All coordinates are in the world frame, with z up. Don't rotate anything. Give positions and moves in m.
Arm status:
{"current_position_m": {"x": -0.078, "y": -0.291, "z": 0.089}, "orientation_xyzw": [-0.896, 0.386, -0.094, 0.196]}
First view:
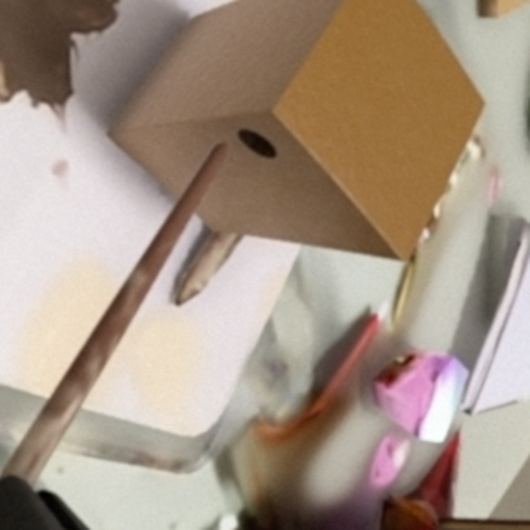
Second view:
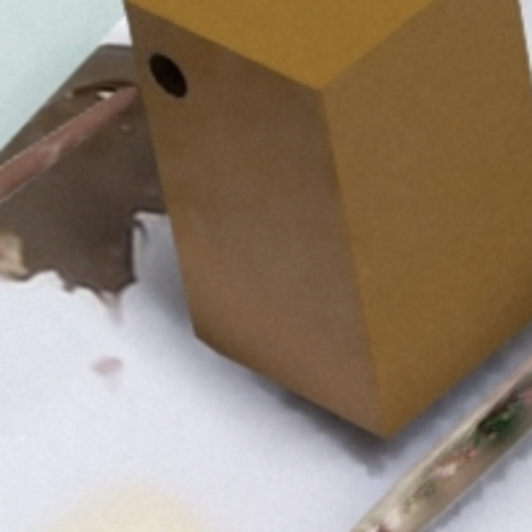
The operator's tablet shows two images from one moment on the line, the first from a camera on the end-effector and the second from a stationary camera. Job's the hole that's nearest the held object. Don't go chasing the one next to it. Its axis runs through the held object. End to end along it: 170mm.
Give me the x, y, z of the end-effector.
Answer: {"x": -0.078, "y": -0.291, "z": 0.089}
